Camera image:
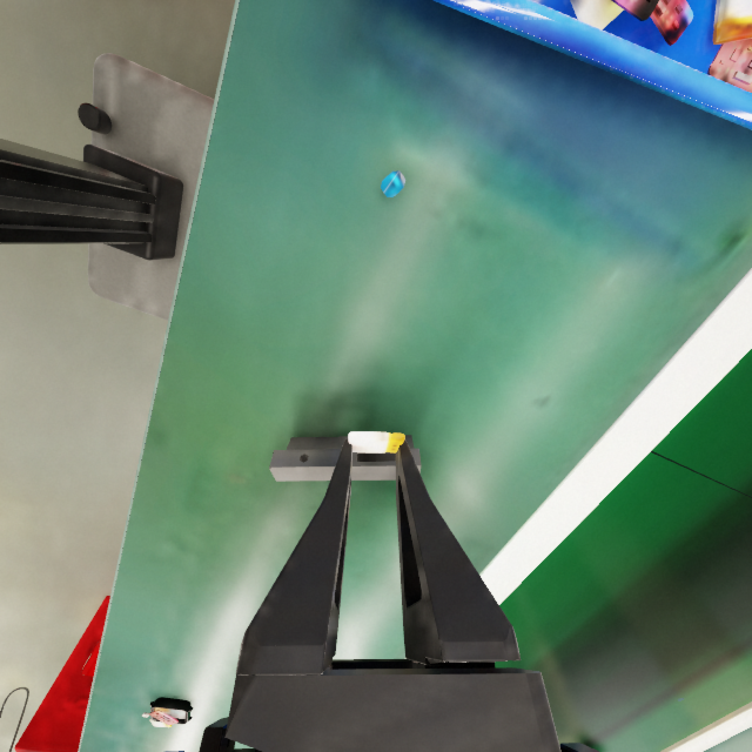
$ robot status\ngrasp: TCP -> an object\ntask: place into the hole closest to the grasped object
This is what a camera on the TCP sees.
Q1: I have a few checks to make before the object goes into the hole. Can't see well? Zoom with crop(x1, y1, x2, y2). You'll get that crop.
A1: crop(300, 410, 460, 570)
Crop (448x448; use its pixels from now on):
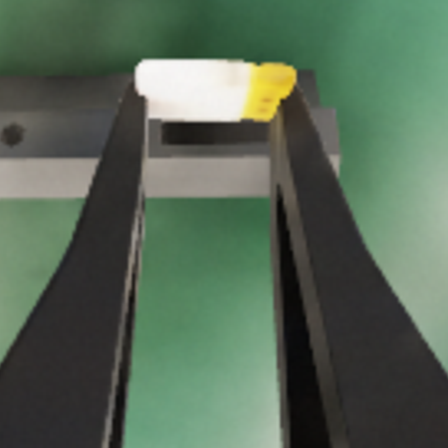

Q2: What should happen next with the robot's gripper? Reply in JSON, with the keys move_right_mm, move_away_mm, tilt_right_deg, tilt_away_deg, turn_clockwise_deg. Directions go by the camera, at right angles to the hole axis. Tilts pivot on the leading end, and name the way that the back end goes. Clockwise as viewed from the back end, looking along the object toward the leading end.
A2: {"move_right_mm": 1.7, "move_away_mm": 14.3, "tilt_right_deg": -4, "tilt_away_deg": 15, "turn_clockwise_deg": 0}

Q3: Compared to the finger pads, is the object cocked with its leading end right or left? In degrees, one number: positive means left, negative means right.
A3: 0
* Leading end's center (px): [209, 112]
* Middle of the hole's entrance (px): [219, 132]
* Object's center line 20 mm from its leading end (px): [216, 73]
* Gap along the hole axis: 31.5 mm
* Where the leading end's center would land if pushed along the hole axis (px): [213, 198]
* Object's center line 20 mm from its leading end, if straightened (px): [206, 42]
